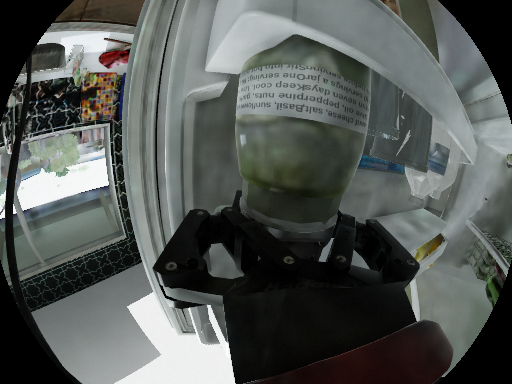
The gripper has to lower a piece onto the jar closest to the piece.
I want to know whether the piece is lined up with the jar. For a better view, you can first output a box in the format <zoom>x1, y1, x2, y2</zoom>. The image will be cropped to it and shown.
<zoom>220, 150, 400, 330</zoom>
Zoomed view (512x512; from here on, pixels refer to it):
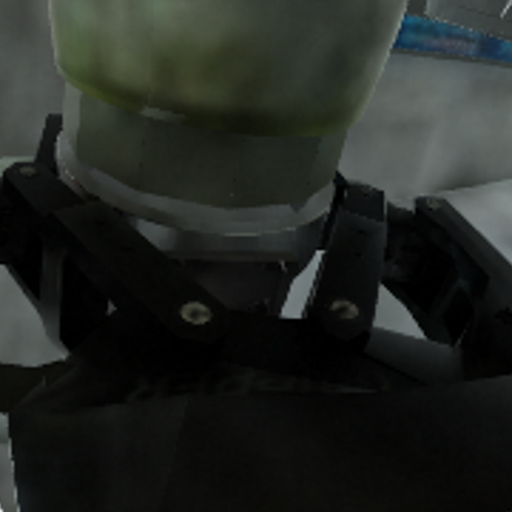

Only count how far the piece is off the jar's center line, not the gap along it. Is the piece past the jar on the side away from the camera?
Yes

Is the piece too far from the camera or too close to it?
Too far from the camera, by 6.3 mm.

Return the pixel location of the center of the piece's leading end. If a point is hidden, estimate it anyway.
[198, 153]

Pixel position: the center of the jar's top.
[200, 140]

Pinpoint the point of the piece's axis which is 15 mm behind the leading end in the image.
[188, 202]

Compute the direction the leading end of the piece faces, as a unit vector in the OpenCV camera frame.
[0.10, -0.92, -0.37]

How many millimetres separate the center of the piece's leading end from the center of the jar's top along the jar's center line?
6.2 mm

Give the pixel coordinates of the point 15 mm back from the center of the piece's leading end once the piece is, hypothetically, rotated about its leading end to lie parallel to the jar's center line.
[189, 202]

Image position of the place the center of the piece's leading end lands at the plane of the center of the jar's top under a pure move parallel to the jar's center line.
[202, 131]

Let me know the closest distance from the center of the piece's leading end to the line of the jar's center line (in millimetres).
6.3 mm
